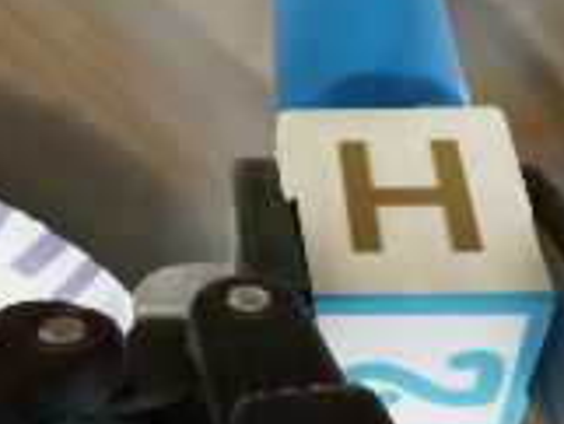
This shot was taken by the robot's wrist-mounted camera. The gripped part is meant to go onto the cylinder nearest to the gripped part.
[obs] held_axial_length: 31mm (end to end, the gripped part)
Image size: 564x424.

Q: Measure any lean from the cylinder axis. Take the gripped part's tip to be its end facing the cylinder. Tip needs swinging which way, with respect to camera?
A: Away from the camera.
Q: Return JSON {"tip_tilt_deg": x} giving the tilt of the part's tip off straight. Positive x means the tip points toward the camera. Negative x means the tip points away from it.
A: {"tip_tilt_deg": 8}
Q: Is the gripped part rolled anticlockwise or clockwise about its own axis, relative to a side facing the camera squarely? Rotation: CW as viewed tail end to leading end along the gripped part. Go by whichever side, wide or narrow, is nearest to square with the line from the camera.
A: clockwise
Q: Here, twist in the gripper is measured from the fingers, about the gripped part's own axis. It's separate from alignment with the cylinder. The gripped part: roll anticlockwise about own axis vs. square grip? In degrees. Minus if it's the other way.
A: 2
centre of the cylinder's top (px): (375, 150)
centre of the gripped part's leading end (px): (379, 178)
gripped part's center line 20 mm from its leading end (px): (399, 298)
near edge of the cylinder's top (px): (364, 69)
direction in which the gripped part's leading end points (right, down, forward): [-0.02, -0.62, 0.79]
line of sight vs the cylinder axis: 40°
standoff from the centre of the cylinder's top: 6.2 mm
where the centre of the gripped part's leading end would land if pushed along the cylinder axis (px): (375, 150)
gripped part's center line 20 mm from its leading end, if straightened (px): (394, 284)
